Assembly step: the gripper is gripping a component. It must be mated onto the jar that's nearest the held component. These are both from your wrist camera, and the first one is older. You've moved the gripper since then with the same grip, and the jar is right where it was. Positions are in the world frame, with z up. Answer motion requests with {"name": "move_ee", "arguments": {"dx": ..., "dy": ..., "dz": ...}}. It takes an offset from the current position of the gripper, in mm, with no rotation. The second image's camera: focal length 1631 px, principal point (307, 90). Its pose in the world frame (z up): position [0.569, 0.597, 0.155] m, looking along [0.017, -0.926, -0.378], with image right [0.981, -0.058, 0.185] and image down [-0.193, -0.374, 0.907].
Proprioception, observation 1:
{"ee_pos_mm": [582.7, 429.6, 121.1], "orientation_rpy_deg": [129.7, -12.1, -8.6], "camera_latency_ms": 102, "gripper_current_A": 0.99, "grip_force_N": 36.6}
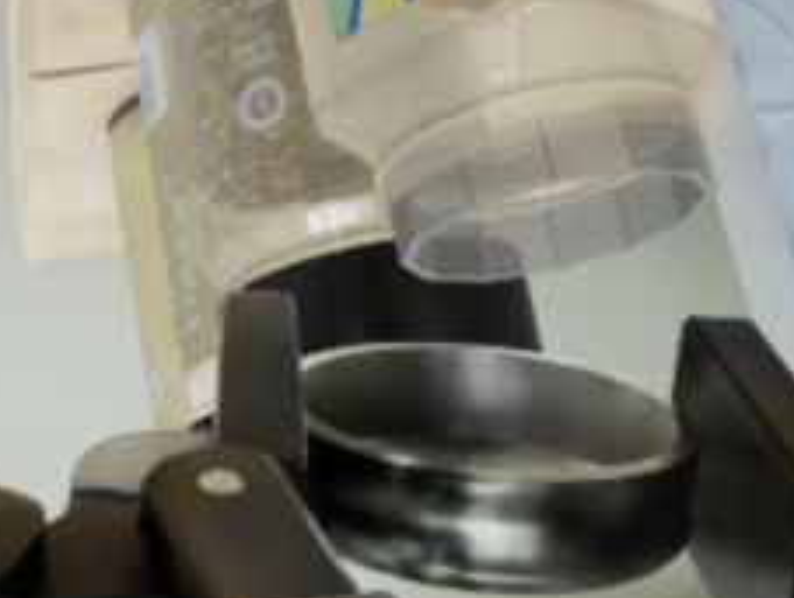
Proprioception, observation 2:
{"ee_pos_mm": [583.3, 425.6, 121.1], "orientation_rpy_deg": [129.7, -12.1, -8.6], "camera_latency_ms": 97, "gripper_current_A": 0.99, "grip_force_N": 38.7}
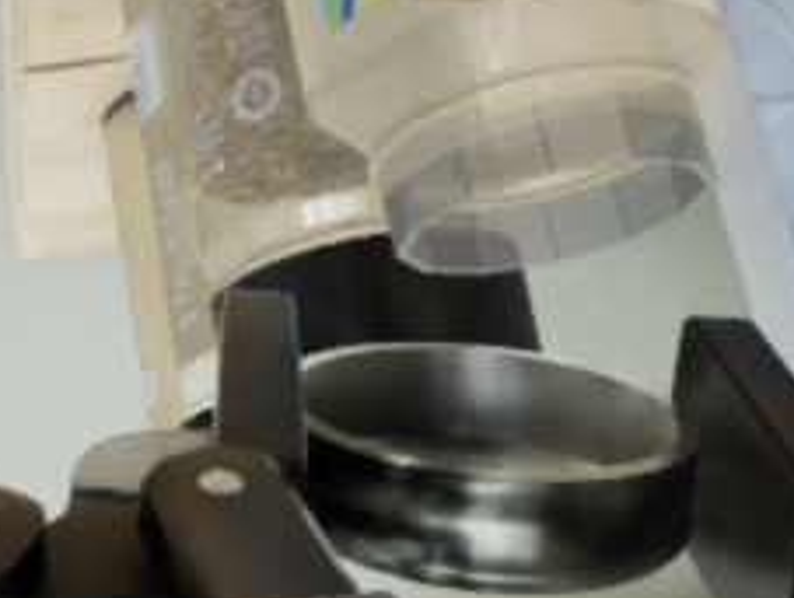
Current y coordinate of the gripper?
425.6
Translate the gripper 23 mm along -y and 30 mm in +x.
{"name": "move_ee", "arguments": {"dx": 30.0, "dy": -23.0, "dz": 0.0}}
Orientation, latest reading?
[129.7, -12.1, -8.6]
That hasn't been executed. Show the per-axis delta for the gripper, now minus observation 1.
[0.6, -4.0, 0.0]
